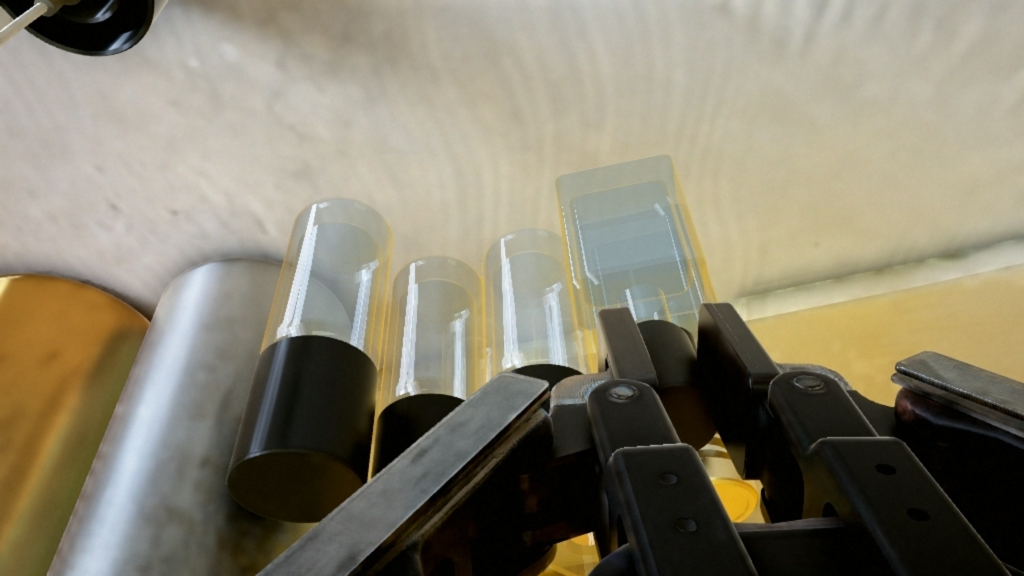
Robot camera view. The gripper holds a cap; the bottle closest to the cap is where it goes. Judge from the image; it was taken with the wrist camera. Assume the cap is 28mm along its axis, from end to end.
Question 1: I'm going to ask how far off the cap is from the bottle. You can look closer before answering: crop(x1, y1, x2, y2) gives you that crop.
crop(510, 240, 790, 520)
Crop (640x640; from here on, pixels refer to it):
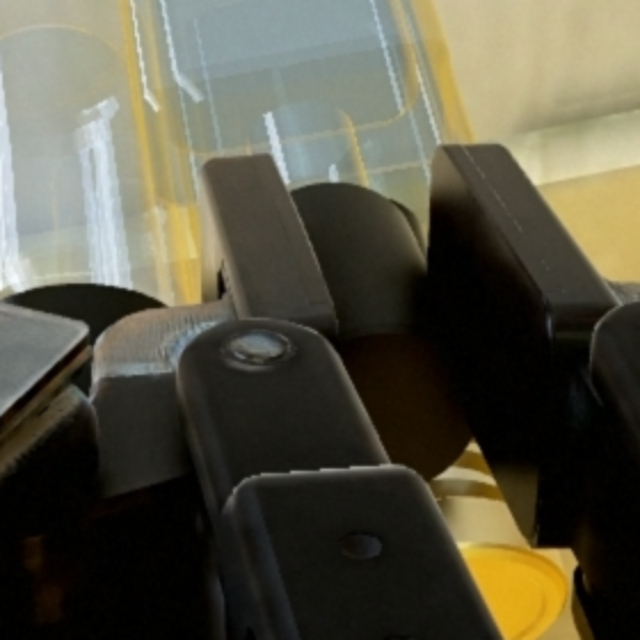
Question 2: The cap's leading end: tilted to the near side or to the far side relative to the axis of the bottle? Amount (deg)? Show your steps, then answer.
Leading end at (324, 261)
20 mm back along its center line: (362, 371)
If it were straight, that would be at (359, 416)
The difference has a component of 35.7 px to the near side
At about 6.04 px/mm, that's 35.7 / 6.04 = 5.9 mm
Its tail end leans asin(5.9 / 20) = 17° that way, so its leading end points to the far side
=> 17° to the far side
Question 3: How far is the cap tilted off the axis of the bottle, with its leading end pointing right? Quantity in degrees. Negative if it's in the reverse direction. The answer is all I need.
-4
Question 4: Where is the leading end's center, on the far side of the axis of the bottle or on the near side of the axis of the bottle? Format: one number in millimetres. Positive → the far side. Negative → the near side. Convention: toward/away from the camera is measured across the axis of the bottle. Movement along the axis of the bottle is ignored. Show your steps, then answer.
Leading end at (324, 261), bottle at (316, 213)
Gap along the axis ≈ 8.8 mm
Pushed straight on, it lands at (311, 200)
Its miss has a component of 14.5 px to the near side
Scale that way ≈ 6.0 px/mm
Offset = 14.5 / 6.0 = 2.4 mm
=> -2.4
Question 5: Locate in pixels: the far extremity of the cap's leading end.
(343, 333)
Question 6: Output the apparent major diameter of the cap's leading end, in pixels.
183
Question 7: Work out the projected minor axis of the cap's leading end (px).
151
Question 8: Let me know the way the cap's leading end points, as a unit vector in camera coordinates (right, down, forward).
[-0.02, -0.45, 0.89]
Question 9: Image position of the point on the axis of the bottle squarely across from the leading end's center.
(330, 274)
